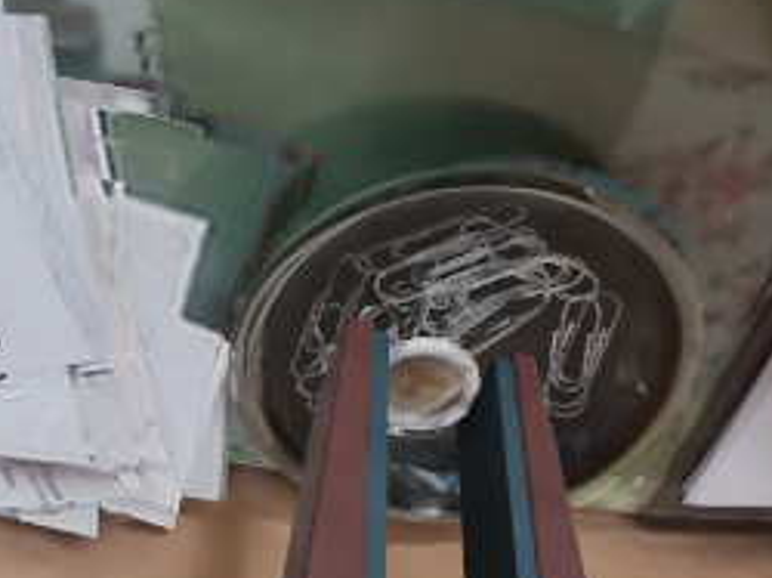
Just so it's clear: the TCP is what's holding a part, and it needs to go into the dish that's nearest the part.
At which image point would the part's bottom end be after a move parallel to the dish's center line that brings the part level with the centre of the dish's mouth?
[419, 350]

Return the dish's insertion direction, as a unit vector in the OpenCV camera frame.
[-0.01, -0.51, 0.86]

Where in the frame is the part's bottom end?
[422, 382]

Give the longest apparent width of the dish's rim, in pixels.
451

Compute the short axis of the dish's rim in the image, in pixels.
322

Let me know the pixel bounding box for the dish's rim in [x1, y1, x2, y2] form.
[244, 189, 690, 517]

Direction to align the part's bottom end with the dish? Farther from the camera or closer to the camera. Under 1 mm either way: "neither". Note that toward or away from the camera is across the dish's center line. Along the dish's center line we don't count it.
farther

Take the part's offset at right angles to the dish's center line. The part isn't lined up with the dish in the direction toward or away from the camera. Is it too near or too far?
Too near

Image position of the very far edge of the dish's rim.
[484, 515]

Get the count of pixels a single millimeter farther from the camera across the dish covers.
3.7

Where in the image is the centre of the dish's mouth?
[472, 382]
